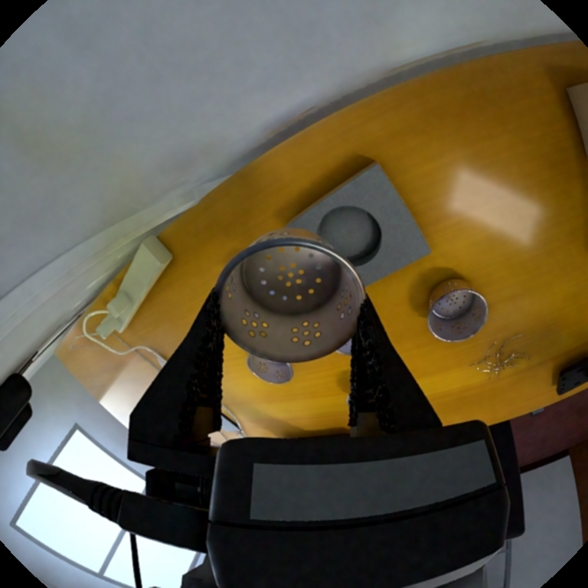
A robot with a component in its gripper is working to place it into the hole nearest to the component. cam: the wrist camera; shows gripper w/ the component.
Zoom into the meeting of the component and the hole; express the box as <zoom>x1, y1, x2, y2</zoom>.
<zoom>200, 120, 460, 380</zoom>
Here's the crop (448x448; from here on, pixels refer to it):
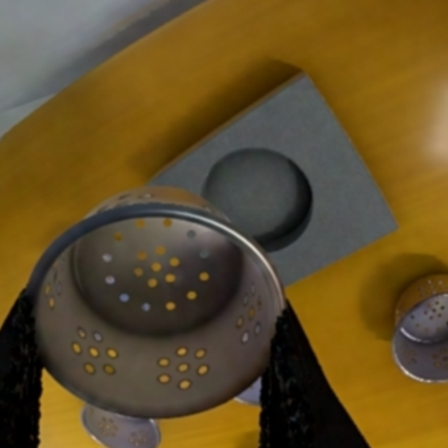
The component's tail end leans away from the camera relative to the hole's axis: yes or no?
no
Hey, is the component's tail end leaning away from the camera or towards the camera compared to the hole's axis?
towards
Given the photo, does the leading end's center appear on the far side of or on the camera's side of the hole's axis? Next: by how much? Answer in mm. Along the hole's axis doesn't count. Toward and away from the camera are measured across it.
7.5 mm to the camera's side
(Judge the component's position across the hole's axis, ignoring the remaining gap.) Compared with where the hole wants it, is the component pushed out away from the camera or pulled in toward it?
Pulled in
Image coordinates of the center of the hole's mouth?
[256, 202]
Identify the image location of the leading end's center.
[156, 266]
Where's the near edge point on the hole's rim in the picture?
[277, 152]
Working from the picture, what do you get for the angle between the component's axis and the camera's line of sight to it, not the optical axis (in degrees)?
30
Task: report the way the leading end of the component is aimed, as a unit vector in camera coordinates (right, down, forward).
[0.00, -0.56, 0.83]
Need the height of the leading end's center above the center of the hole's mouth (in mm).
108.6
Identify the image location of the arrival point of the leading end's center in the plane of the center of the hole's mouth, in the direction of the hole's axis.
[211, 171]
